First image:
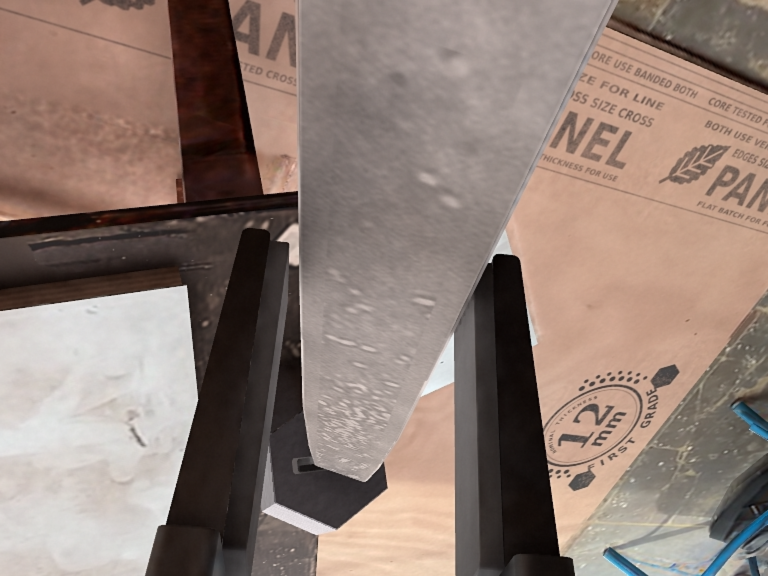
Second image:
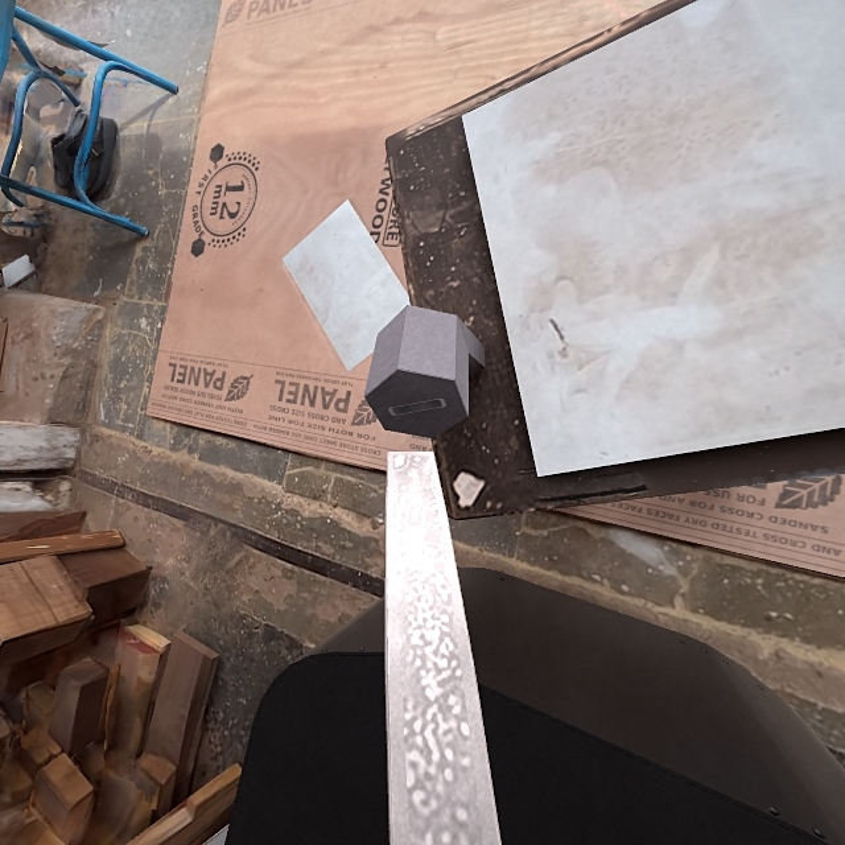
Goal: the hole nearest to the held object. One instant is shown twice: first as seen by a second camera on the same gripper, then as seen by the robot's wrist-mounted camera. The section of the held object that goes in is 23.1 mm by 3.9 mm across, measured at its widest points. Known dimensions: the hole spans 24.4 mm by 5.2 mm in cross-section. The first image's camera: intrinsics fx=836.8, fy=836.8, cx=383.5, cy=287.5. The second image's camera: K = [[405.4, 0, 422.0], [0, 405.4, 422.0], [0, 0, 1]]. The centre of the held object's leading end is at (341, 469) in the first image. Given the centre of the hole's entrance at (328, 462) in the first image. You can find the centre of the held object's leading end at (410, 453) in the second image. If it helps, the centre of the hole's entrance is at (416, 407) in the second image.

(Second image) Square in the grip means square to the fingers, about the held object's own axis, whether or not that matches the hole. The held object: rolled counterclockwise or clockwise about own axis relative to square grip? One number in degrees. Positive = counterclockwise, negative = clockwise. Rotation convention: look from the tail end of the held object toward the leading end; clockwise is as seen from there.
-14

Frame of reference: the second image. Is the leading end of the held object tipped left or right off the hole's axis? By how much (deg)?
Left, 10 degrees

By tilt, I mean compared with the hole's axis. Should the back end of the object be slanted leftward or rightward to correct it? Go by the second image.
It should be slanted leftward.

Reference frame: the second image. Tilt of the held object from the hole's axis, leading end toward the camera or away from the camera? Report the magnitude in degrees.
Toward, 1 degree

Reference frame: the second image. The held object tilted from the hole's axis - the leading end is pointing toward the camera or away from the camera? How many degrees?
Toward, 1 degree

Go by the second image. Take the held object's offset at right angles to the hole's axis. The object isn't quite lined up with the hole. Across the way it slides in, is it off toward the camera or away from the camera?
toward

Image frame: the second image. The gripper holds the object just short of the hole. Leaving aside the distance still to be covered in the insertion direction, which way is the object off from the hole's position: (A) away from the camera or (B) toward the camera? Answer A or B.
B

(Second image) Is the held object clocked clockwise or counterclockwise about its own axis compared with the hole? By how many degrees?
Clockwise, 27 degrees

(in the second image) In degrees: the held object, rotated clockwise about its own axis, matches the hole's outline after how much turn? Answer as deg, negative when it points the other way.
-27
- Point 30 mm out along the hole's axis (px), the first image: (343, 452)
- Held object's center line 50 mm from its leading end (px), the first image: (347, 439)
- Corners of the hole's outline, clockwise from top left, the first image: (296, 459), (357, 451), (359, 465), (298, 472)
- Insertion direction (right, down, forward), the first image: [-0.24, 0.31, 0.92]
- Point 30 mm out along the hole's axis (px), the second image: (411, 458)
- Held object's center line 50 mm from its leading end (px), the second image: (422, 575)
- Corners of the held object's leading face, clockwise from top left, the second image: (387, 451), (434, 451), (433, 455), (386, 455)
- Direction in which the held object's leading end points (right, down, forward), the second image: [-0.10, -0.79, 0.61]
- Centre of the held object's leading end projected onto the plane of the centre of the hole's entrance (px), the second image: (416, 398)
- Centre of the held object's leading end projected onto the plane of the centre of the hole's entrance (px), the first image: (325, 478)
